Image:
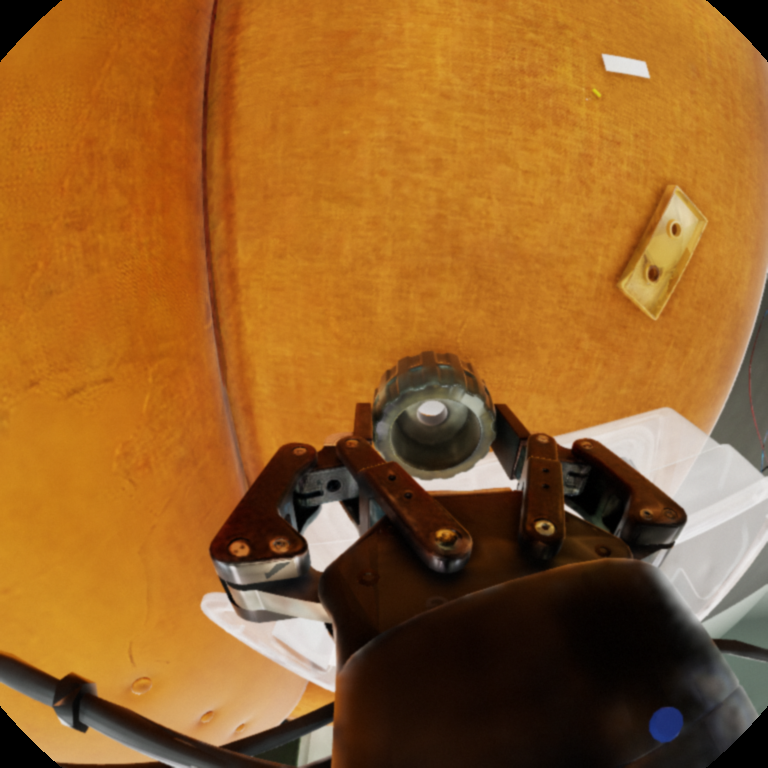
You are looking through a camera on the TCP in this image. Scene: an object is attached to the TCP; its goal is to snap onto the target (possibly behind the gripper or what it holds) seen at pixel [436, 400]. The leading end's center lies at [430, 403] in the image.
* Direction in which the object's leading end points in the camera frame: [0.04, -0.48, 0.87]
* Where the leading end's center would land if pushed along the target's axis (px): [429, 397]

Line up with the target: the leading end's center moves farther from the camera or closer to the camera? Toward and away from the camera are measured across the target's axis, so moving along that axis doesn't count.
Farther

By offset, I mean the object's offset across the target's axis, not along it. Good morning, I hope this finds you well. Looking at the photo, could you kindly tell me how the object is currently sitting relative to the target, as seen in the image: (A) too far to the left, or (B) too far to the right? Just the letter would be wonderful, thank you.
A

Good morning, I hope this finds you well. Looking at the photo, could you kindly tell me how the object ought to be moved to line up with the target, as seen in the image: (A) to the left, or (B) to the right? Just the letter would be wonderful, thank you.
B
